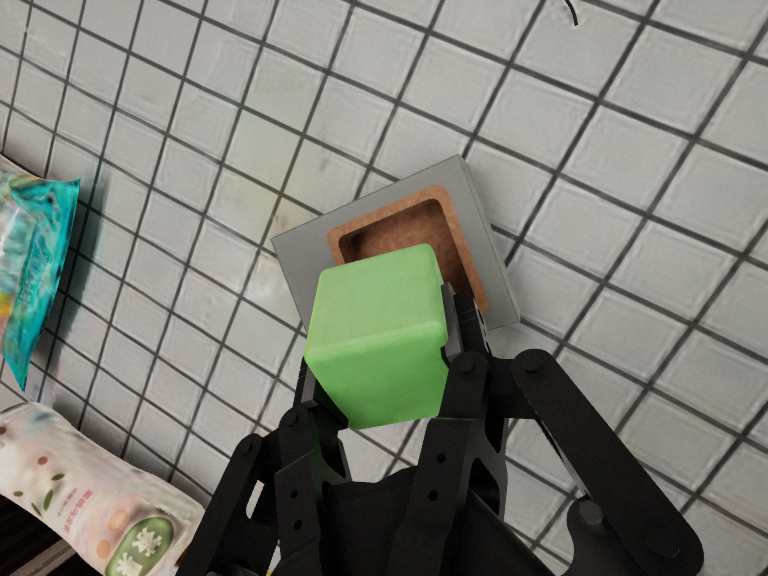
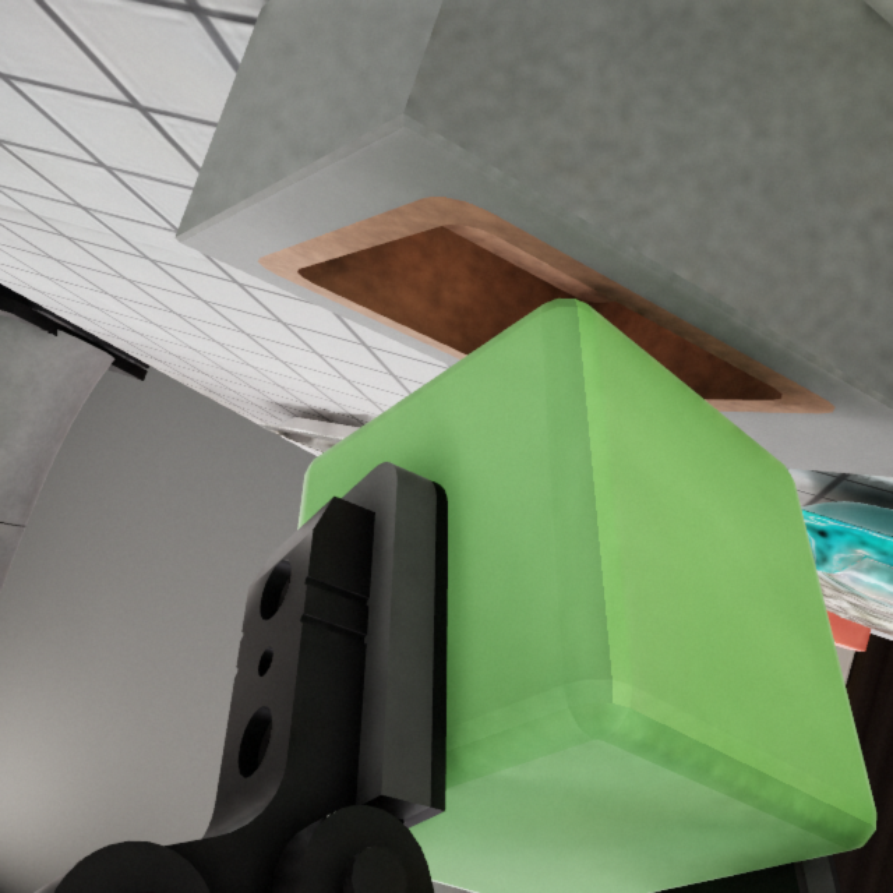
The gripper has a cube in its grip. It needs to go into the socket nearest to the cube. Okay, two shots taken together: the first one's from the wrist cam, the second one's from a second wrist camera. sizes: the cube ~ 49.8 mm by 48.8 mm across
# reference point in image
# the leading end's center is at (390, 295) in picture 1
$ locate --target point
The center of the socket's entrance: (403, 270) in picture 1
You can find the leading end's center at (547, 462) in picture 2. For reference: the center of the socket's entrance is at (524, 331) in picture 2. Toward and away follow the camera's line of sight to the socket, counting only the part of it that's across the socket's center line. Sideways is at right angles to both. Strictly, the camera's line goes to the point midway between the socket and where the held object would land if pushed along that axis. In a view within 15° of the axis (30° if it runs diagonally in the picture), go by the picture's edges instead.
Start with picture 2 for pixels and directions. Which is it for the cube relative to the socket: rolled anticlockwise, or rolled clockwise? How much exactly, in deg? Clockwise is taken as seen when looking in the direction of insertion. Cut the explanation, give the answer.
8 deg clockwise

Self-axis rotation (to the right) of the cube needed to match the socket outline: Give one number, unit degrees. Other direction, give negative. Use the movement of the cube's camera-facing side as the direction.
-8

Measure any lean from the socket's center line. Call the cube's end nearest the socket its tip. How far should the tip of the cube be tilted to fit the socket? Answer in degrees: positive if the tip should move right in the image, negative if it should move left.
+16°

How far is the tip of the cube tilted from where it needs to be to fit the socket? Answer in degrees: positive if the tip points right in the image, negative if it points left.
-16°

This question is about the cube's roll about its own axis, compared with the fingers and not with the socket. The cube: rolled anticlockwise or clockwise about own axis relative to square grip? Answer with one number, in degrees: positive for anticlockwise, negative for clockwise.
-9

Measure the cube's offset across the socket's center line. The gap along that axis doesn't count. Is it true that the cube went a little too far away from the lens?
No

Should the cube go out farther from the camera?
Yes

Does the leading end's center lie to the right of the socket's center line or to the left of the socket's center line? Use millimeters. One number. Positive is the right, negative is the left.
8.8

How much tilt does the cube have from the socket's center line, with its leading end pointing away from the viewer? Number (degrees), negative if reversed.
31
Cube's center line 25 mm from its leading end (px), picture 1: (390, 335)
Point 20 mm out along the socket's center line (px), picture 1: (392, 275)
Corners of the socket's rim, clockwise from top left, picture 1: (335, 238), (437, 195), (477, 304), (373, 338)
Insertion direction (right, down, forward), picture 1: [0.30, -0.15, 0.94]
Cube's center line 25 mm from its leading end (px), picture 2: (557, 624)
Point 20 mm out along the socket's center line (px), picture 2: (481, 461)
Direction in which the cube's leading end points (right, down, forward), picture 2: [0.02, -0.79, 0.61]
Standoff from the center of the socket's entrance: 17.8 mm
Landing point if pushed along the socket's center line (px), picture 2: (585, 342)
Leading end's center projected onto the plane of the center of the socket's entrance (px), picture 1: (400, 289)
